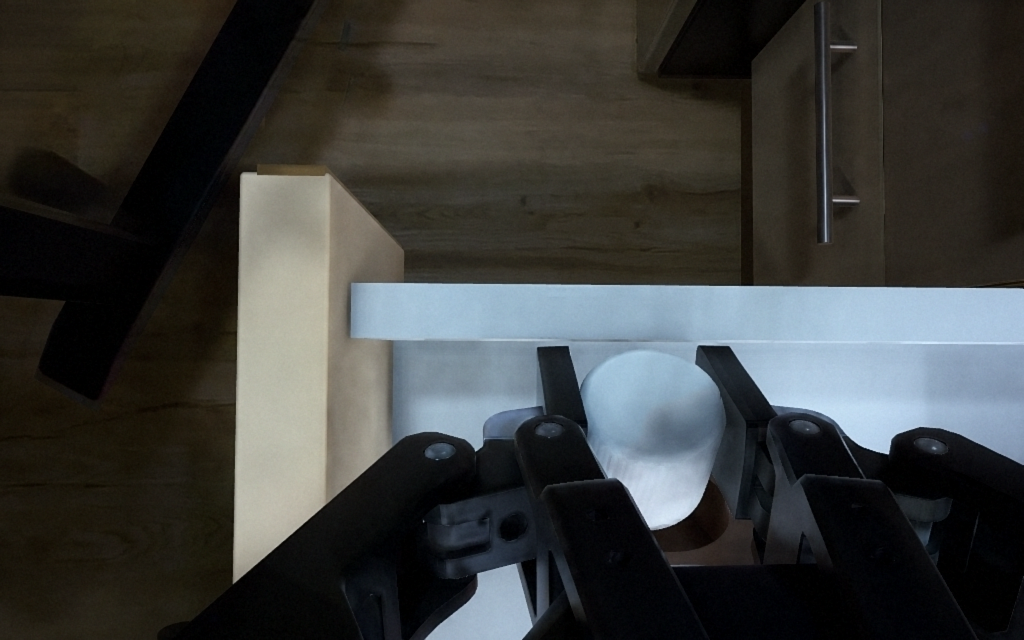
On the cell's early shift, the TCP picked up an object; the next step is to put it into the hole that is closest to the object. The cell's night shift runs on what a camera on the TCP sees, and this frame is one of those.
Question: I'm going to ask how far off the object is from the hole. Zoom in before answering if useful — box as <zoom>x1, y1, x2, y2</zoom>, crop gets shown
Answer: <zoom>480, 330, 790, 640</zoom>
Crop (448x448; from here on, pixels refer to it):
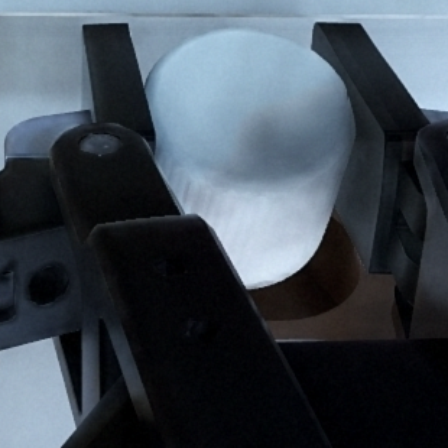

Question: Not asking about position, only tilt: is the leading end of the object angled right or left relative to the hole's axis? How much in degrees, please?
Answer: Left, 3°

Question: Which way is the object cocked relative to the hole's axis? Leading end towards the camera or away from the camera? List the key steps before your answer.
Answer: If it were straight, the object would be seen about 55° from end-on
It's seen about 37° from end-on
Its back end leans 55 - 37 = 18° towards the camera, so its leading end points away from the camera
So: Away
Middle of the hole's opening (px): [256, 247]
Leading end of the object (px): [224, 199]
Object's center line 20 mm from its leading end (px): [240, 114]
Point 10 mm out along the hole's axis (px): [262, 194]
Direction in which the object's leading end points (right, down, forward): [0.00, 0.73, 0.68]
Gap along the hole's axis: 8.4 mm
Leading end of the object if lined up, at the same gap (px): [261, 202]
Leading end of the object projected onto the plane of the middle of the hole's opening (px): [220, 243]
